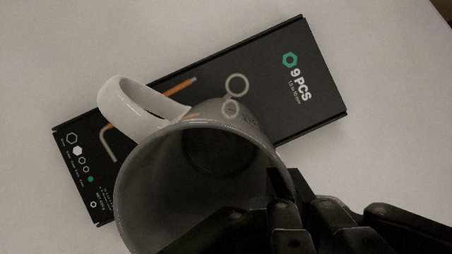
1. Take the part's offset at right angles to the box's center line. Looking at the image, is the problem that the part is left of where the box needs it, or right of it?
It's right of it.
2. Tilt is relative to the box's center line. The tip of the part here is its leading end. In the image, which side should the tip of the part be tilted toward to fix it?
Left
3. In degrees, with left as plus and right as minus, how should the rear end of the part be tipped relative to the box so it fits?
-2°
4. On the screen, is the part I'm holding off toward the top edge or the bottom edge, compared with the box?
bottom
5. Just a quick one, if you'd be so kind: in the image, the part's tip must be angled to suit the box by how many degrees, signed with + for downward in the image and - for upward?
+12°
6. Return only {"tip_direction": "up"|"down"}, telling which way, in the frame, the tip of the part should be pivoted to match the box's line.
{"tip_direction": "down"}
